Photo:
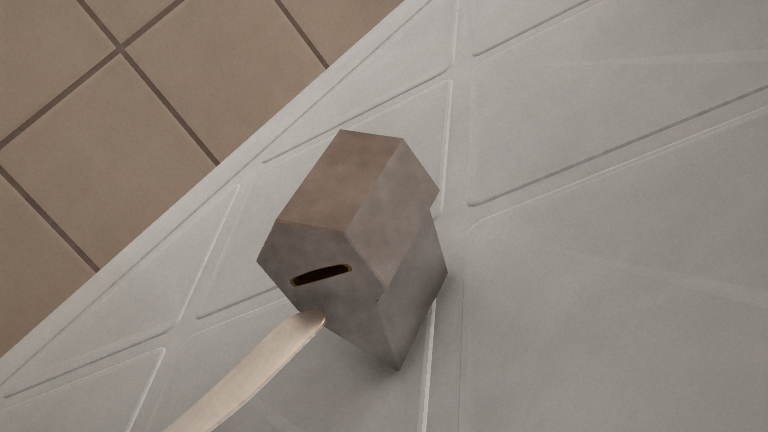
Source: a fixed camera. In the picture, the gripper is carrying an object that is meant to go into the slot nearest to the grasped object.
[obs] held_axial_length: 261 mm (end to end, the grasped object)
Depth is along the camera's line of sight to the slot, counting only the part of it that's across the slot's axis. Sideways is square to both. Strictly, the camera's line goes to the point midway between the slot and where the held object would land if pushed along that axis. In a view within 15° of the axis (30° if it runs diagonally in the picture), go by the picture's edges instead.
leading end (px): (317, 310)
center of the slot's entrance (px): (319, 274)
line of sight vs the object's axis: 63 degrees
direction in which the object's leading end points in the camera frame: [0.62, -0.55, 0.56]
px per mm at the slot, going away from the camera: 2.7
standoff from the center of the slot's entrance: 8 mm
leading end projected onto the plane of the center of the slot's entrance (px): (331, 286)

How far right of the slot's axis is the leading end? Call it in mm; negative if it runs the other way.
4

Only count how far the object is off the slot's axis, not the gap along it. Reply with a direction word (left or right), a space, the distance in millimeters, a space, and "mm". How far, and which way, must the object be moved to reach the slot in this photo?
left 4 mm

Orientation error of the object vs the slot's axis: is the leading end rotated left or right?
right

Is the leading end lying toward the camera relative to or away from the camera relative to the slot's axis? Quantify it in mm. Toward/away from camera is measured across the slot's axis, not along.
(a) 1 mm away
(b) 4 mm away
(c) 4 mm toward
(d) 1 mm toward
a

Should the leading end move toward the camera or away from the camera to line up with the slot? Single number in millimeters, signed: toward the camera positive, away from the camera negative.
1

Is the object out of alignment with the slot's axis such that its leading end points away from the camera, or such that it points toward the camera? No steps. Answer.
toward
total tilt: 16 degrees
